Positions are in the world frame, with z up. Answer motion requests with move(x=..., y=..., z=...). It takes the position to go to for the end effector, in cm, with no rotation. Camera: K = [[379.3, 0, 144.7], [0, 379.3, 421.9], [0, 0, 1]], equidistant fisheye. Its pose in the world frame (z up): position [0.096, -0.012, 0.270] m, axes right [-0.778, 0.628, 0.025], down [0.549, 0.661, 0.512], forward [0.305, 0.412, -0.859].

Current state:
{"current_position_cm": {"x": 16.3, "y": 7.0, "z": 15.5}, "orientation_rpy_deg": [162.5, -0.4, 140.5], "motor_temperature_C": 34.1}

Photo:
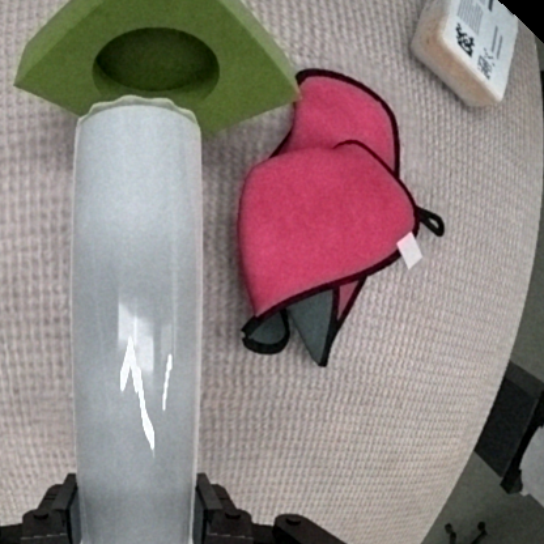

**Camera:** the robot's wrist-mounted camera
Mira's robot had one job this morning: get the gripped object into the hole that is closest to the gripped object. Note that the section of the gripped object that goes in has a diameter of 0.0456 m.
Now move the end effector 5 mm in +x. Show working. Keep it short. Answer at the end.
Now at {"x": 16.3, "y": 7.0, "z": 15.5}
Move by {"x": 0.5, "y": 0.0, "z": 0.0}
x: 16.3 + 0.5 = 16.8
y: 7.0 + 0.0 = 7.0
z: 15.5 + 0.0 = 15.5
Final answer: move(x=16.8, y=7.0, z=15.5)
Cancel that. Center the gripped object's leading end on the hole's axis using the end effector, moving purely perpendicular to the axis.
move(x=15.7, y=7.3, z=15.7)
